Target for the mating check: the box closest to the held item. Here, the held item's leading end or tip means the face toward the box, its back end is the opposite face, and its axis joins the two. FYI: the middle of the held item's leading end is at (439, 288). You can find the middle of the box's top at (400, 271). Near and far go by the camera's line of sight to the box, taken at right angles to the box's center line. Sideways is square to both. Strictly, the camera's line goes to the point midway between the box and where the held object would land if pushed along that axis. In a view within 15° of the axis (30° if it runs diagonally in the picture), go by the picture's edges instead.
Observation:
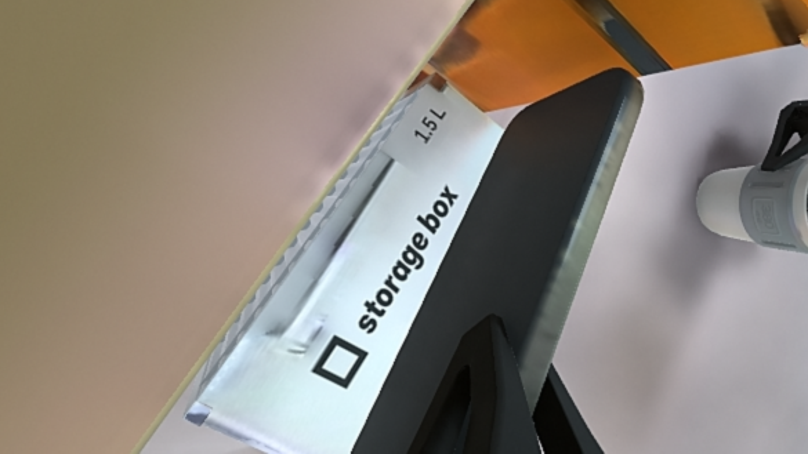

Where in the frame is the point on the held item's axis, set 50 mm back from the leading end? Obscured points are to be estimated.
(502, 301)

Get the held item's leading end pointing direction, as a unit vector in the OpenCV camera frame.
[-0.49, 0.16, 0.86]

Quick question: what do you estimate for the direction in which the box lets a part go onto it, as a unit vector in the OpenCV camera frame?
[-0.44, 0.05, 0.90]

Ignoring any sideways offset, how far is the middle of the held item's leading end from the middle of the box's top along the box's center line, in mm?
Hard to tell from this far: about 67 to 96 mm. A closer look would help.

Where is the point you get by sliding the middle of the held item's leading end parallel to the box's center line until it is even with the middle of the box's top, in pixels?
(389, 259)

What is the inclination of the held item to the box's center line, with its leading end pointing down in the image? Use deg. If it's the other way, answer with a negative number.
7

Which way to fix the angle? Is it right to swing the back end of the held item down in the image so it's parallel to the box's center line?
Yes

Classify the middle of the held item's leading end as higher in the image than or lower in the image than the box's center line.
Higher

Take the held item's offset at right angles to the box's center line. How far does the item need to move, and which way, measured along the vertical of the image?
2.6 mm toward the bottom

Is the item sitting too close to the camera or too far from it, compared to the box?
Too close

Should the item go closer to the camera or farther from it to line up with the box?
Farther

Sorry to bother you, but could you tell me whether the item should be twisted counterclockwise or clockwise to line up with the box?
Clockwise

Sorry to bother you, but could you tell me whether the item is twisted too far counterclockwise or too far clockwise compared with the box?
Counterclockwise
